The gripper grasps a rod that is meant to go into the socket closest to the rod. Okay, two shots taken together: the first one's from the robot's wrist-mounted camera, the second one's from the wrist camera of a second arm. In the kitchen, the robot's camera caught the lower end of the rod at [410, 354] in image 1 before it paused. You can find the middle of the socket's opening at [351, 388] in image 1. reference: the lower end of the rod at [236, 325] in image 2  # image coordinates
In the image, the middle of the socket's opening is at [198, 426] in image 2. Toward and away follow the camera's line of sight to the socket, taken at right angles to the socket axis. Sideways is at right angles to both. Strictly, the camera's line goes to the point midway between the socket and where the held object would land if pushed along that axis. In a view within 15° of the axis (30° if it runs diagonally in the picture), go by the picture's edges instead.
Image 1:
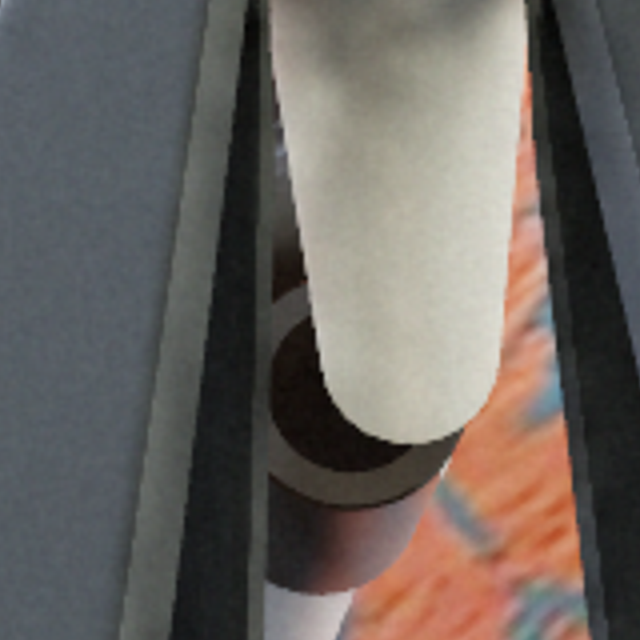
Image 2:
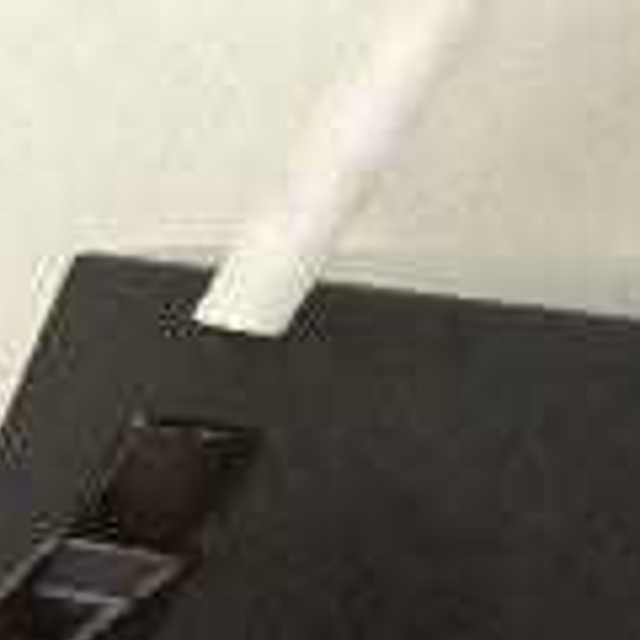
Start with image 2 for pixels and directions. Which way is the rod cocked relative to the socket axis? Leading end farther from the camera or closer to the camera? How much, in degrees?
1° farther

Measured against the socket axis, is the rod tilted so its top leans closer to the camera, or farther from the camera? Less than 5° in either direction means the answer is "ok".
ok

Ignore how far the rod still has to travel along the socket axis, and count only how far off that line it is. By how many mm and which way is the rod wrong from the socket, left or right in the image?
2.1 mm left

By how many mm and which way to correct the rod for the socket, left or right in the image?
2.1 mm right

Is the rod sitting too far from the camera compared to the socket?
Yes

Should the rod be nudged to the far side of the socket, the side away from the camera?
No

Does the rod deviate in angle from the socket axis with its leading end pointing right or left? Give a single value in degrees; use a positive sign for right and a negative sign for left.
-6

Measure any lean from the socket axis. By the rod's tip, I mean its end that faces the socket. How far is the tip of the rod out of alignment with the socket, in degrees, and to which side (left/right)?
6 degrees, left
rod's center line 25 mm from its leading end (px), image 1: [406, 258]
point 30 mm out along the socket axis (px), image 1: [383, 272]
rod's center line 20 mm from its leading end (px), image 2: [323, 186]
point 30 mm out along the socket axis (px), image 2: [302, 226]
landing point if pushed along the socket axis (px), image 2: [186, 423]
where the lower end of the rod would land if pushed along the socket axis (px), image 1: [391, 409]

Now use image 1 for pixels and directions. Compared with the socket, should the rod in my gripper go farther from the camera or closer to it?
It should go farther from the camera.
